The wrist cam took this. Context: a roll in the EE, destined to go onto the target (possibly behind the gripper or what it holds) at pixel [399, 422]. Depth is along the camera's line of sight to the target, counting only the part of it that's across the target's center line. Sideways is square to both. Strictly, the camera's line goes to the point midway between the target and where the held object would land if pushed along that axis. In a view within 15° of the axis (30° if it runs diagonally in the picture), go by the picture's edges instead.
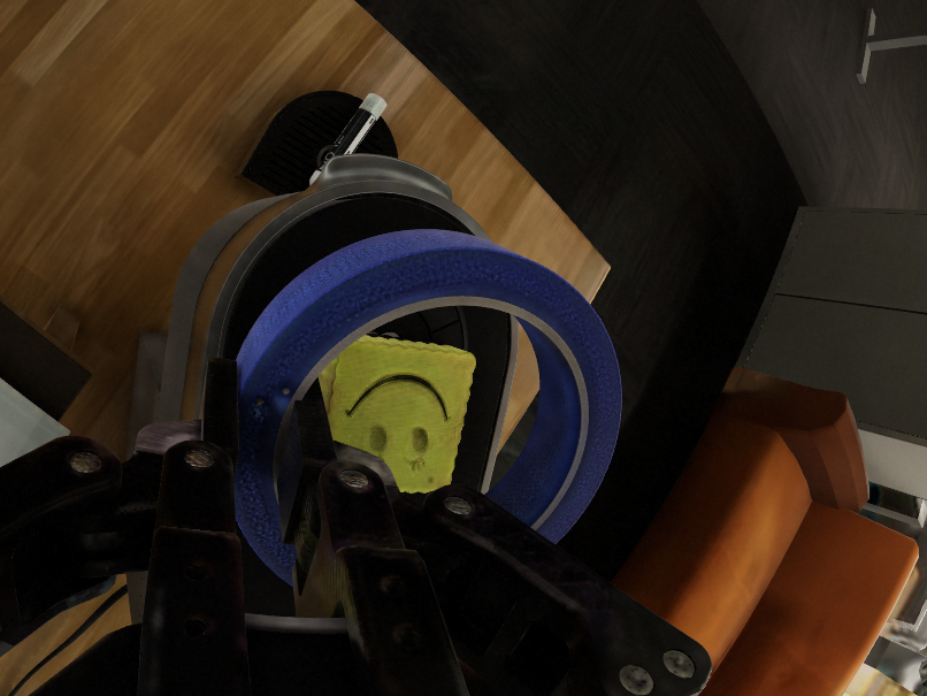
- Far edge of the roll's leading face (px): [531, 490]
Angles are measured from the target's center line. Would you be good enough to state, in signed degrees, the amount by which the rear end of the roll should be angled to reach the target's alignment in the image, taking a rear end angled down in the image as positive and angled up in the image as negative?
-14°
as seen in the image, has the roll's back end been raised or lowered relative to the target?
it's been lowered.
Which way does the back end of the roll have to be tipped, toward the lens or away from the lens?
Away from the lens
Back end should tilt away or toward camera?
away
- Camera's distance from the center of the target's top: 19.6 cm
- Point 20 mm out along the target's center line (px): [429, 442]
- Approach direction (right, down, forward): [-0.36, -0.10, 0.93]
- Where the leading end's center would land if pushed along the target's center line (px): [377, 393]
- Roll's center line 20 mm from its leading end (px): [437, 451]
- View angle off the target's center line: 32°
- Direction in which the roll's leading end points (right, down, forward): [-0.17, -0.26, 0.95]
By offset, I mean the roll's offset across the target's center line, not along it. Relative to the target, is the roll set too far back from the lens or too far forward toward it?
Too far forward toward the lens, 12 mm.
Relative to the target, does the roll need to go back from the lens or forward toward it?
Back from the lens, 12 mm.
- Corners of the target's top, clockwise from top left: [338, 336], [479, 353], [449, 493], [311, 494]
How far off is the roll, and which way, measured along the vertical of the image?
4 mm toward the top
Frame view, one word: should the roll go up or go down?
down
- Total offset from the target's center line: 13 mm
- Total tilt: 14°
